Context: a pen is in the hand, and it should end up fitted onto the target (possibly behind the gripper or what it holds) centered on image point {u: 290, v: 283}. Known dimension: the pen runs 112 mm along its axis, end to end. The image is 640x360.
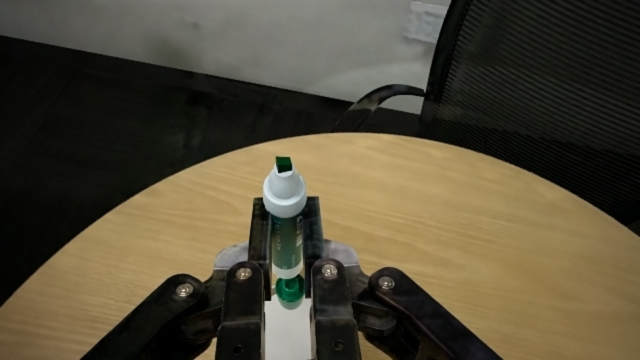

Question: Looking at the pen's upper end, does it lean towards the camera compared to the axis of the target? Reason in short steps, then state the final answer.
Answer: If it were straight, the pen would be seen about 21° from end-on
It's seen about 18° from end-on
Its upper end leans 21 - 18 = 3° towards the camera, so its lower end points away from the camera
So: Yes
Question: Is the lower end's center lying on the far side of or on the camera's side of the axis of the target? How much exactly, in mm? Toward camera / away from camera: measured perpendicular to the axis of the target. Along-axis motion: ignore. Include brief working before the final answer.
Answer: Lower end at (286,263), target at (290,283)
Gap along the axis ≈ 14.4 mm
Pushed straight on, it lands at (287,272)
Its miss has a component of 11.2 px away from the camera
Scale that way ≈ 1.62 px/mm
Offset = 11.2 / 1.62 = 6.9 mm
So: 6.9 mm to the far side
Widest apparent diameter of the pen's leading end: 32 px
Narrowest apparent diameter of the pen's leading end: 31 px
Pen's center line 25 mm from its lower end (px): (286,248)
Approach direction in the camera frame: [-0.05, 0.54, 0.84]
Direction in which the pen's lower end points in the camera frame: [-0.06, 0.49, 0.87]
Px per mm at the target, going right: 1.7
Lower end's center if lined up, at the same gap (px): (290,275)
